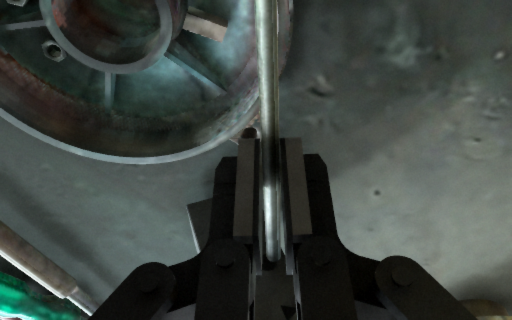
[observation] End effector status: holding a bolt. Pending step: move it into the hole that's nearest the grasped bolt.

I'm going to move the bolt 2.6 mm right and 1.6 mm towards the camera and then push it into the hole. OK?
Not yet. That move goes the wrong way. Move the bolt 2.6 mm left and 1.6 mm towards the camera. Then guide it straight in.
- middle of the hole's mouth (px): (267, 262)
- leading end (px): (273, 255)
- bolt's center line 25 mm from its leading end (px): (272, 213)
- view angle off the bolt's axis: 38 deg
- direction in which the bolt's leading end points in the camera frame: [0.05, 0.76, 0.64]
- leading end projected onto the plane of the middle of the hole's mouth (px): (273, 258)
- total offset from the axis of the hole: 3.0 mm
